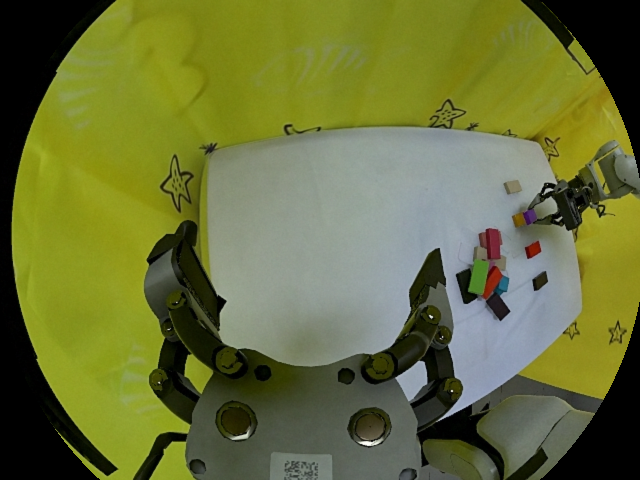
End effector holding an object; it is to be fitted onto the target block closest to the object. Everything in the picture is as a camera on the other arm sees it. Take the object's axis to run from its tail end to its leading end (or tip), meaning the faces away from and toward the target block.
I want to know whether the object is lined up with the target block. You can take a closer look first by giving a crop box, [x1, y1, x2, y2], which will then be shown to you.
[470, 180, 570, 280]
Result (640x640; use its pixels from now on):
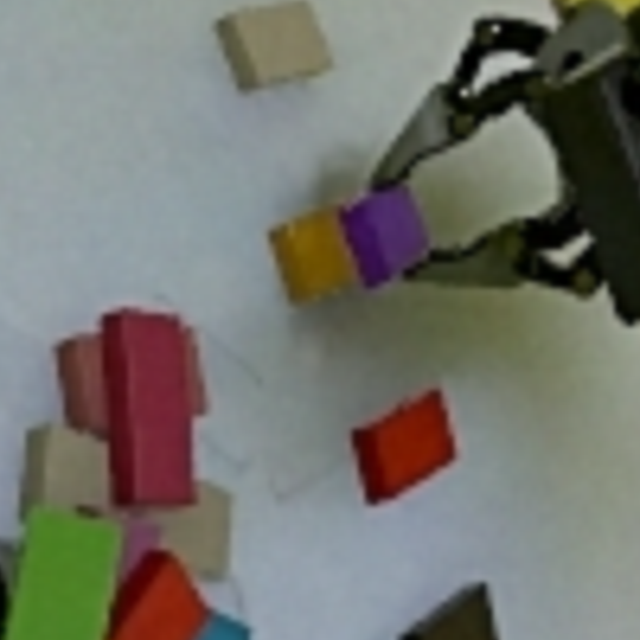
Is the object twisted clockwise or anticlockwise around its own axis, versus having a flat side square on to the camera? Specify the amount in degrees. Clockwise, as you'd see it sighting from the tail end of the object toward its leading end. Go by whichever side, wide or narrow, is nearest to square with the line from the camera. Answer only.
anticlockwise, 4 degrees
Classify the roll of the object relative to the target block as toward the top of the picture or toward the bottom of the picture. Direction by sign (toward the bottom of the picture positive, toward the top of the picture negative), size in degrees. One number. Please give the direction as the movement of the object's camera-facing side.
4
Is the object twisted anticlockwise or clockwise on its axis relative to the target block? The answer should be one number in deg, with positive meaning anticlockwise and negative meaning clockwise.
4
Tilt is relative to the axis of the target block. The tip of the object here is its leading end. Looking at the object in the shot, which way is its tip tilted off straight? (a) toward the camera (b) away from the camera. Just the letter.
a
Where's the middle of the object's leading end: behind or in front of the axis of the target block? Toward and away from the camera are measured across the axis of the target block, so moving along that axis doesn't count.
in front
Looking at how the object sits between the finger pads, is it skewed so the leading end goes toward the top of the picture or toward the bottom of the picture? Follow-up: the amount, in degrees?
Hard to tell from this view: probably between 21 degrees up and 22 degrees down. A closer look or another angle would help.
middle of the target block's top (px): (357, 237)
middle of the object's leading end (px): (372, 236)
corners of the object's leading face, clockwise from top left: (334, 213), (378, 185), (407, 258), (365, 292)
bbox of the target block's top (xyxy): [287, 180, 420, 300]
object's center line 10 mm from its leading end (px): (393, 227)
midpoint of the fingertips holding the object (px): (377, 234)
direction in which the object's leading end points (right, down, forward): [-0.23, 0.28, 0.93]
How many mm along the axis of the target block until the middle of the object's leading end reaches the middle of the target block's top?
Hard to tell from this far: roughly 0 to 40 mm. A closer look would settle it.
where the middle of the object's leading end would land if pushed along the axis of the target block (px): (336, 251)
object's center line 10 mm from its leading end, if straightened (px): (391, 228)
